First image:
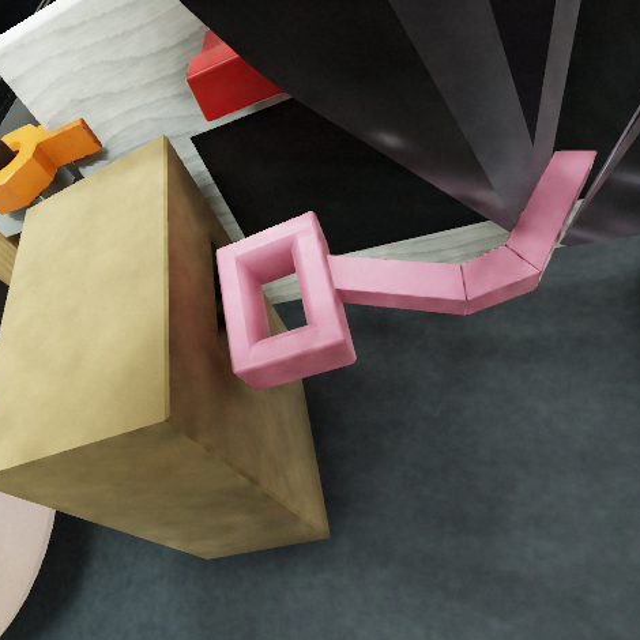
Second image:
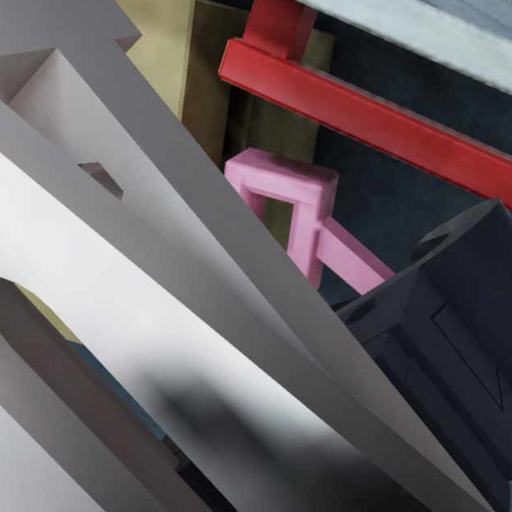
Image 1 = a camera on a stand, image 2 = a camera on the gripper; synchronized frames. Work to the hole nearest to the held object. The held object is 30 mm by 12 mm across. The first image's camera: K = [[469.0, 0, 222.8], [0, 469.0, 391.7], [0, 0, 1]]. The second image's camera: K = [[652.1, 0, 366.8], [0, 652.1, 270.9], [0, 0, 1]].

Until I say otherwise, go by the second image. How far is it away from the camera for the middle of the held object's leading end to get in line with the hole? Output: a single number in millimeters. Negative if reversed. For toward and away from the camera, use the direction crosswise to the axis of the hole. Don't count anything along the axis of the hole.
4.1
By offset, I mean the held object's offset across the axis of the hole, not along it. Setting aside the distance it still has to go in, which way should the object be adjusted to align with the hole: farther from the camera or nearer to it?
Farther
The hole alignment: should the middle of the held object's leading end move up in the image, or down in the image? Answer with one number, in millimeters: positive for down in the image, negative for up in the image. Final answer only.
-14.9
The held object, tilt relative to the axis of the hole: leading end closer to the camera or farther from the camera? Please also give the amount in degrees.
closer, 1°
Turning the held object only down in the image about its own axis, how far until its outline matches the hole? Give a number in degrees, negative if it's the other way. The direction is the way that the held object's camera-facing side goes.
-9
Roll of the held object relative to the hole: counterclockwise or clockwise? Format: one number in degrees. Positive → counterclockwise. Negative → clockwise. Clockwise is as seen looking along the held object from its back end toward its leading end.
9
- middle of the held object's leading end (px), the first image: [233, 320]
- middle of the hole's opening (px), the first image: [226, 300]
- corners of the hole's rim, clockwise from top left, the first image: [210, 238], [232, 271], [243, 365], [218, 337]
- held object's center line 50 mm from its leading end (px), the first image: [493, 230]
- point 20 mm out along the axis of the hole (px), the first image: [305, 270]
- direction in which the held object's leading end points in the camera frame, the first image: [-0.90, 0.26, 0.35]
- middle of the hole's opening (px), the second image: [234, 148]
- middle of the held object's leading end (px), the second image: [230, 215]
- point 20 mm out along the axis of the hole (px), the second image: [316, 169]
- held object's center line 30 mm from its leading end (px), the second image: [356, 251]
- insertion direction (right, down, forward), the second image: [-0.95, -0.26, 0.16]
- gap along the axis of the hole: 4.4 mm
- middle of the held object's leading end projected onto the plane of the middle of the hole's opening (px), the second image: [212, 210]
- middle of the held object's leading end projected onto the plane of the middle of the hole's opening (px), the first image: [215, 327]
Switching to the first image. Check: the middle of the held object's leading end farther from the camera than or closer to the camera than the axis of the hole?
closer
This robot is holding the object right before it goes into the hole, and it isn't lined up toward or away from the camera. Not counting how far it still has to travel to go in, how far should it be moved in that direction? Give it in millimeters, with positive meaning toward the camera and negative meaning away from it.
-14.7 mm
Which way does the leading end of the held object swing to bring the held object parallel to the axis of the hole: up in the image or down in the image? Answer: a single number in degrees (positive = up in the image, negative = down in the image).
-1
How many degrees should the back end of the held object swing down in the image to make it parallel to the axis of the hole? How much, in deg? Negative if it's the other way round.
-1
